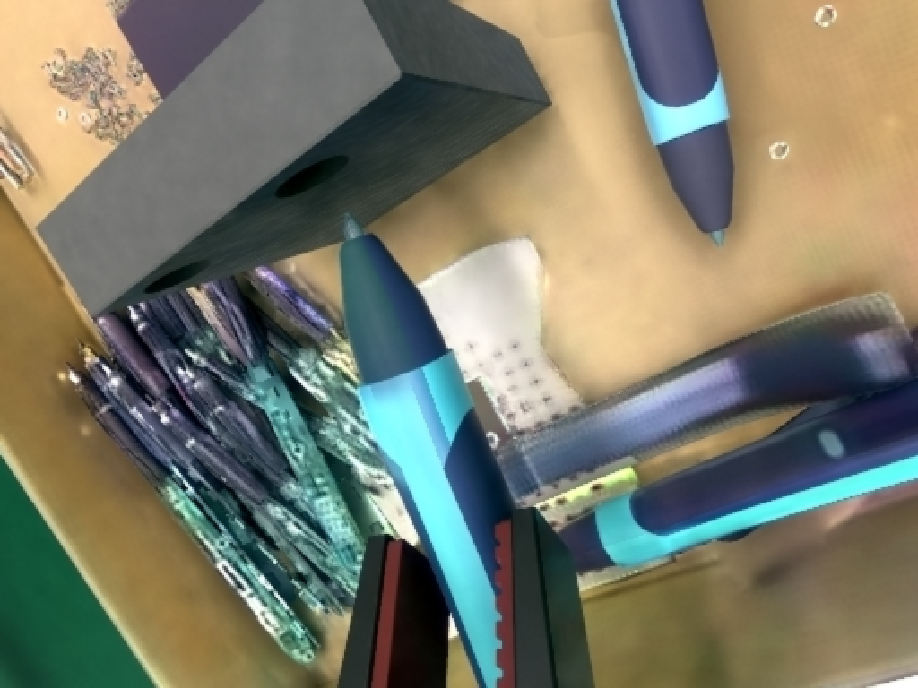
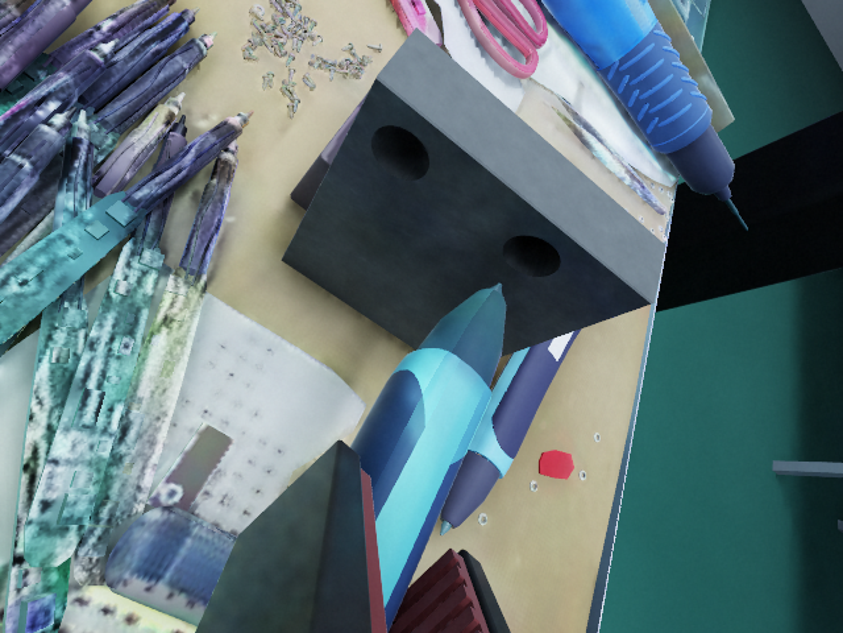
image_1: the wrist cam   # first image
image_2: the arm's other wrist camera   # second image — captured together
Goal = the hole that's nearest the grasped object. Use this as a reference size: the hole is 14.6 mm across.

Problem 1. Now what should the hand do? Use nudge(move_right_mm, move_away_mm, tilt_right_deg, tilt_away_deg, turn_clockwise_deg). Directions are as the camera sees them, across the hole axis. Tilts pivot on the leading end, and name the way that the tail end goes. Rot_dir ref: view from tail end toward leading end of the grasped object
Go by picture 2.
nudge(4.5, -5.6, 6, 8, 0)
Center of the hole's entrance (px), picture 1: (312, 177)
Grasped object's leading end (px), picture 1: (347, 213)
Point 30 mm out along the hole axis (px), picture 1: (396, 324)
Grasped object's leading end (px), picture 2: (499, 284)
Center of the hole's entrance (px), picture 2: (530, 257)
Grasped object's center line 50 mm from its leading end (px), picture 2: (402, 449)
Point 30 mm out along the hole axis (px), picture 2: (491, 356)
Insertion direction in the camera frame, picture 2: [0.40, -0.79, 0.47]
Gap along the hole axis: 7.3 mm
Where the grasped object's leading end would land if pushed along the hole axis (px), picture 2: (508, 263)
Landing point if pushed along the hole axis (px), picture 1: (327, 179)
